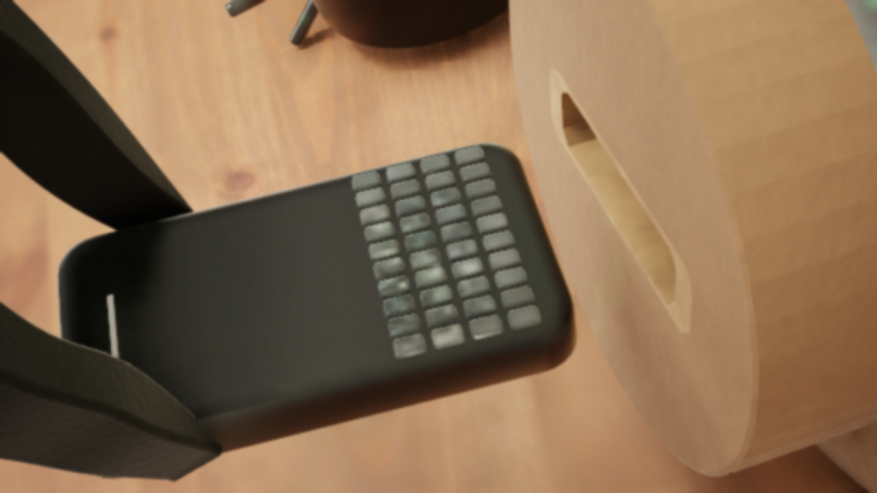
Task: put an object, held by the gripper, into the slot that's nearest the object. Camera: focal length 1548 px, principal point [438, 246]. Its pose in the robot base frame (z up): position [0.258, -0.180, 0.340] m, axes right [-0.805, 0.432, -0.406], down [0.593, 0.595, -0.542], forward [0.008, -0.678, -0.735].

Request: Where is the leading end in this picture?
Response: [548, 242]
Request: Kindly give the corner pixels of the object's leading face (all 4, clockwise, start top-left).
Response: [516, 143], [578, 309], [582, 350], [521, 183]
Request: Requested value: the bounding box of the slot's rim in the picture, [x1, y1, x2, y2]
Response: [561, 91, 676, 305]
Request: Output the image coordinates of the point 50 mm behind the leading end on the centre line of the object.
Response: [310, 301]
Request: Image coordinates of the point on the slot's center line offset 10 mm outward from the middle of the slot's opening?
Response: [572, 207]
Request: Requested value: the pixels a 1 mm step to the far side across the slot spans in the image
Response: 1.4
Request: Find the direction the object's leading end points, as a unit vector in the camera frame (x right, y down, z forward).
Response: [0.97, -0.24, 0.05]
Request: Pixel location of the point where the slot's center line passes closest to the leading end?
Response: [529, 221]
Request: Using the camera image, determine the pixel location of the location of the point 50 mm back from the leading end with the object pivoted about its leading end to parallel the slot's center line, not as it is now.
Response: [315, 316]
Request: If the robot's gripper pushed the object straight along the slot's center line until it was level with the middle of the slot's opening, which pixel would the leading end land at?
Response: [636, 214]
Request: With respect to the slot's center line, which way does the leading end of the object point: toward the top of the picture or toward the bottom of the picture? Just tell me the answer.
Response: down
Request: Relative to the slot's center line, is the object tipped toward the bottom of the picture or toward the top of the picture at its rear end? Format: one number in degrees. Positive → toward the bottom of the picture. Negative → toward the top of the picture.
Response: -4
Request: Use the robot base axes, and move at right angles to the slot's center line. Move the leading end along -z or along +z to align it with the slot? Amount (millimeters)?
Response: -z, 3.3 mm
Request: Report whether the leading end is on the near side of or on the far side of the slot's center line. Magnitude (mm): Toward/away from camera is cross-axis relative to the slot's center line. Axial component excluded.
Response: near side, 9.8 mm
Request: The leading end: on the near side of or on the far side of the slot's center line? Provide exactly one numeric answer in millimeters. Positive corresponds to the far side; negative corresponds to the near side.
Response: -9.8
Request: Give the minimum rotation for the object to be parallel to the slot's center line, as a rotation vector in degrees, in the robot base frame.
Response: [-3, -2, 7]
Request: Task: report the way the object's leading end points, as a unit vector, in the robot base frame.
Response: [-0.92, 0.24, -0.30]
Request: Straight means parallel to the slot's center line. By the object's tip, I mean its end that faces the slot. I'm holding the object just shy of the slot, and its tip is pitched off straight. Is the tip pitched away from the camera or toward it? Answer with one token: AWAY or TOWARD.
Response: TOWARD
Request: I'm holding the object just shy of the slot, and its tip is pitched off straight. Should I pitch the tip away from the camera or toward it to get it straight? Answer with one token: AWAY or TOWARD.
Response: AWAY
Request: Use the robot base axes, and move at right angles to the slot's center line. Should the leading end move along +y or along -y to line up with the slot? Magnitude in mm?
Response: -y, 10.7 mm
